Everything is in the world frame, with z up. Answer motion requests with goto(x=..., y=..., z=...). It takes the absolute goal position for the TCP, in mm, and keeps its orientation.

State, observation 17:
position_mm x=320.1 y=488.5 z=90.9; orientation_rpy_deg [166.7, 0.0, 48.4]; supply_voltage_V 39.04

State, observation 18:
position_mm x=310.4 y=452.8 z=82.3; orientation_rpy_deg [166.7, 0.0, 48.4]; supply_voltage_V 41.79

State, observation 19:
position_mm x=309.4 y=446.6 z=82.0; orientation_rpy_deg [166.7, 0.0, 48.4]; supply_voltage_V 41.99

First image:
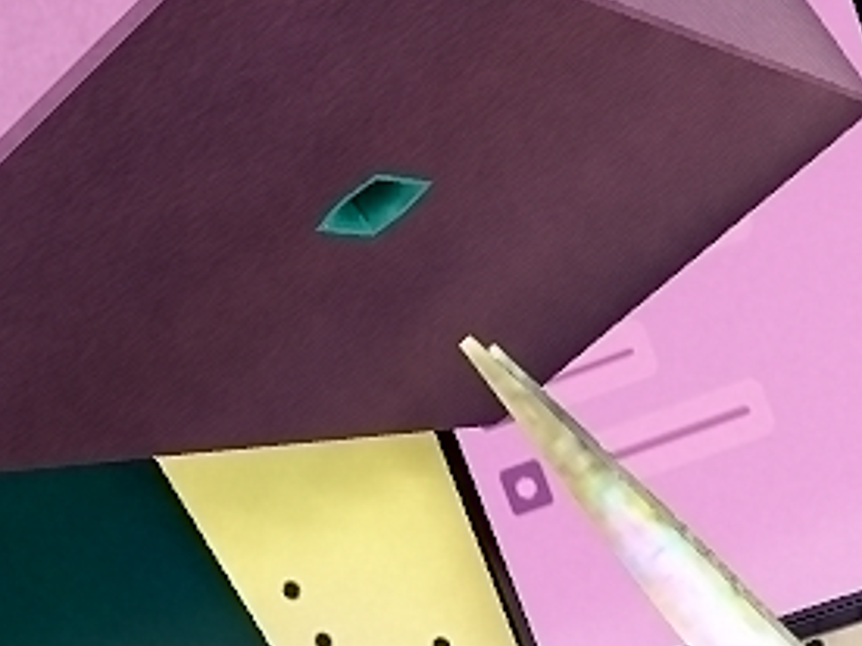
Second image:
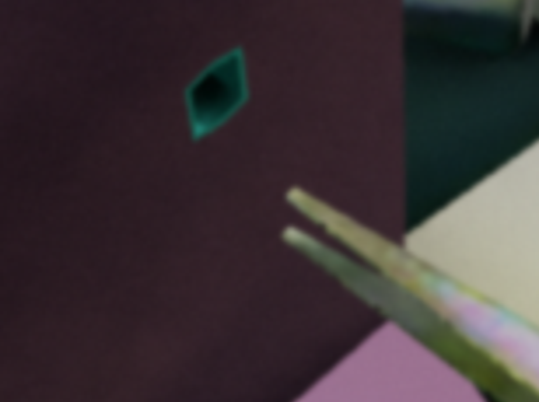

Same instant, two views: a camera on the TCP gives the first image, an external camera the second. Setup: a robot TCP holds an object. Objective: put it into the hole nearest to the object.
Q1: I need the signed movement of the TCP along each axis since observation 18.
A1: x=-1.0 y=-6.2 z=-0.3
